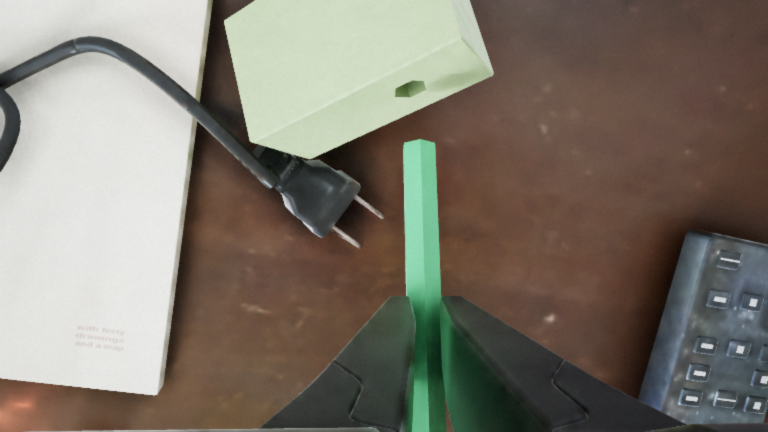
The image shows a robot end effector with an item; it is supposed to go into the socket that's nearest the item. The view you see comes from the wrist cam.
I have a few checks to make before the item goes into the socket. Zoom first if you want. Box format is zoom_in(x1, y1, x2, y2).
zoom_in(240, 20, 530, 310)
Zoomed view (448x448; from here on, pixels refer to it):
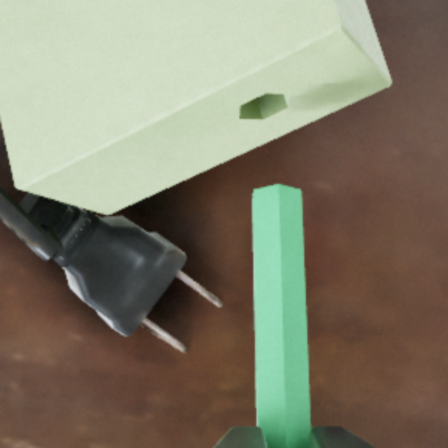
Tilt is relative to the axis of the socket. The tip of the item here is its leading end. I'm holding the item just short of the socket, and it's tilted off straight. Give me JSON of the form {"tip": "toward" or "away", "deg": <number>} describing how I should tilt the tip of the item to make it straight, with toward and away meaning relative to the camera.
{"tip": "toward", "deg": 7}
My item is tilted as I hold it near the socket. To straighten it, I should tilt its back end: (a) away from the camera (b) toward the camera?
a
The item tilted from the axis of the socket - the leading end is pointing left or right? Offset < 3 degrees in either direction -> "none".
right
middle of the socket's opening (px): (264,106)
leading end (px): (276,194)
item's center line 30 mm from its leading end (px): (282,398)
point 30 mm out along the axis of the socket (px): (320,296)
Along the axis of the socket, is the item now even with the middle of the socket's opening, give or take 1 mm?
no
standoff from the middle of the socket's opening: 13.7 mm
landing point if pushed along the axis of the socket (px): (252,110)
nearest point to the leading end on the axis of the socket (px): (289,190)
